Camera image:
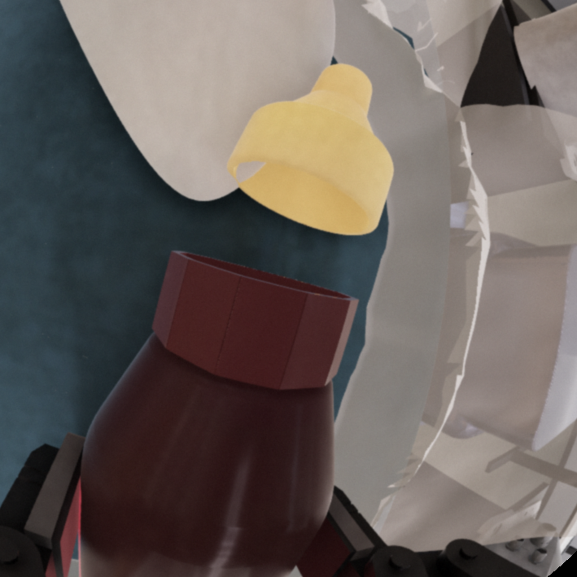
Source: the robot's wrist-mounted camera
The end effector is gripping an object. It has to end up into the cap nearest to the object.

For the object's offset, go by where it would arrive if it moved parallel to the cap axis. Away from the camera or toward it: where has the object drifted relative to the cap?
Toward it
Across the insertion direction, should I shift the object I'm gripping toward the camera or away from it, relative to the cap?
I should shift it away from the camera.
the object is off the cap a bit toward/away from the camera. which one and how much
toward, 18 mm
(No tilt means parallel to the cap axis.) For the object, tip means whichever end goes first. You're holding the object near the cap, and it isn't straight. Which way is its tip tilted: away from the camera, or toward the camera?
toward
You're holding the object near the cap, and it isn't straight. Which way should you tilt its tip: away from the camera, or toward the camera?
away
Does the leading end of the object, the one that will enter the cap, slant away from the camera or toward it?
toward
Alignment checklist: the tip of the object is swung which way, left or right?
left
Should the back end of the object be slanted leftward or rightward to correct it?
It should be slanted leftward.
